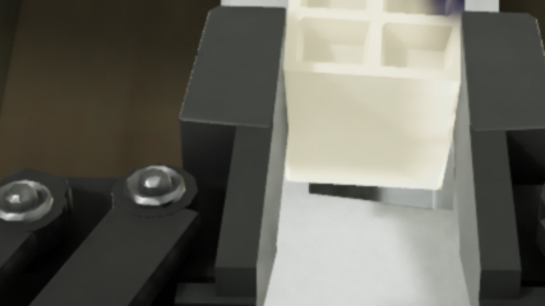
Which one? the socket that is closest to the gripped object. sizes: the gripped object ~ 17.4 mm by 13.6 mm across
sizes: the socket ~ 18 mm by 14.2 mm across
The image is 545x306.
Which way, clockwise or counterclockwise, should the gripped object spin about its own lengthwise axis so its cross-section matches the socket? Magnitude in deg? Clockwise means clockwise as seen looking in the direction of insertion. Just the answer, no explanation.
0°
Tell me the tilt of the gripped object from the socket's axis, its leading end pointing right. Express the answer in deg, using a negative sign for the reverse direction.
8
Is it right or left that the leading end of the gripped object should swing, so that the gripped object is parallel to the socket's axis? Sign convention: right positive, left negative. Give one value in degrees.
-8
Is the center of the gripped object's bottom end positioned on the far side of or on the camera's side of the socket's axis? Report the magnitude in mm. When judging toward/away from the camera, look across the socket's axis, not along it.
camera's side, 6.2 mm
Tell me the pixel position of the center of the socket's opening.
[383, 150]
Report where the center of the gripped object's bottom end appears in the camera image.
[366, 131]
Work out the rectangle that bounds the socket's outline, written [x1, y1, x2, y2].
[308, 91, 455, 210]
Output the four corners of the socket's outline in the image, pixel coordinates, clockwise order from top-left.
[316, 91], [455, 109], [453, 210], [308, 193]
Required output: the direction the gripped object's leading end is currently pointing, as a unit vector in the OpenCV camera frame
[-0.09, 0.49, 0.87]
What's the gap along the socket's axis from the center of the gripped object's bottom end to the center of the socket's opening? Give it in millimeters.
13.8 mm
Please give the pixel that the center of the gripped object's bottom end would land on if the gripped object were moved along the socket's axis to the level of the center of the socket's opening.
[345, 182]
